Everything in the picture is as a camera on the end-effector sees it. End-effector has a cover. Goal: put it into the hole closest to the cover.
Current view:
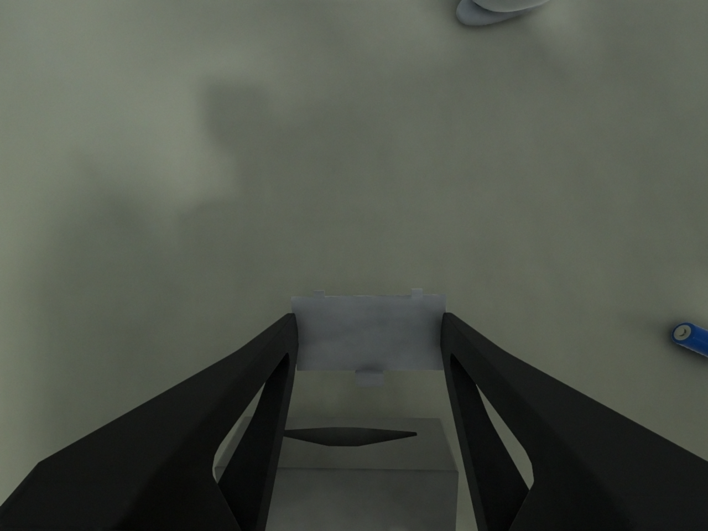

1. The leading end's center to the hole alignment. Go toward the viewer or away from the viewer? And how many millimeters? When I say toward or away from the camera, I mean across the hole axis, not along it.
5.9 mm away
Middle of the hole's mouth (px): [343, 436]
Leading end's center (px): [369, 383]
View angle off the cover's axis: 56.0°
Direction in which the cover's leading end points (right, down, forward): [0.03, 0.97, 0.22]
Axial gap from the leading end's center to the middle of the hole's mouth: 29.2 mm
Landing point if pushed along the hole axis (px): [370, 446]
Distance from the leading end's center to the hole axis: 12.8 mm
